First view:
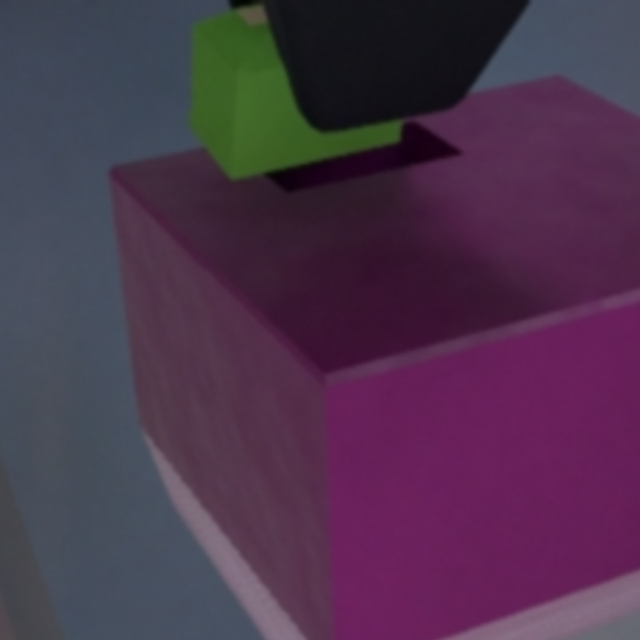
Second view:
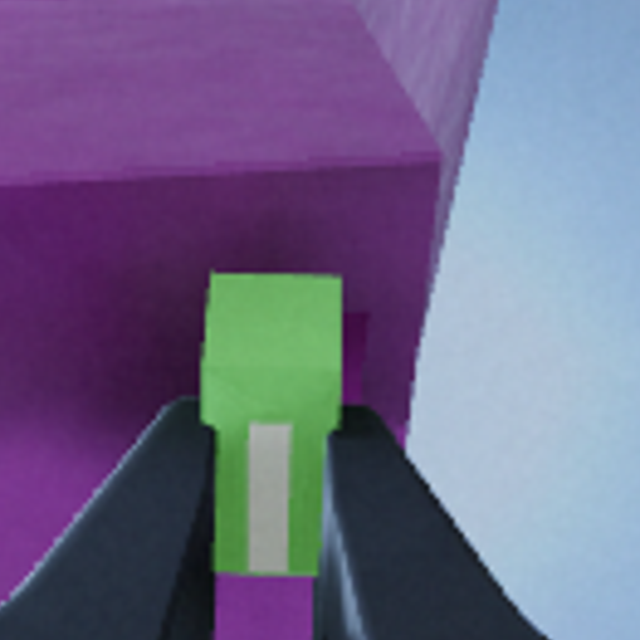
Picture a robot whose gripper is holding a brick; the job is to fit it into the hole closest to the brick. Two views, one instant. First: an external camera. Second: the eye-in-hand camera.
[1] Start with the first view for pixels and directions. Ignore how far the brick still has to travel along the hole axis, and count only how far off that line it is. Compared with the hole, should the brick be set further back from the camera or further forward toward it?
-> Further back
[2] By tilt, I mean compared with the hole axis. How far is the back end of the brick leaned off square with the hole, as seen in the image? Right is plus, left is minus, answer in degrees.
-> 7.0°
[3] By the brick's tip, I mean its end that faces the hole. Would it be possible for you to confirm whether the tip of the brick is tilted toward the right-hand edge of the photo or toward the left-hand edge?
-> It is tilted toward the left-hand edge.
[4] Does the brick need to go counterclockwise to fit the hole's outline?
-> No
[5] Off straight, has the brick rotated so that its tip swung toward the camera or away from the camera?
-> Away from the camera
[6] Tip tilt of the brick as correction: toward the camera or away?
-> As correction, the tip should be tilted 12.2° toward the camera.
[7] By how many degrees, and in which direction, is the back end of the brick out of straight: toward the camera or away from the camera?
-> 12.2°, toward the camera
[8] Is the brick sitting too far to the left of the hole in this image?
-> Yes
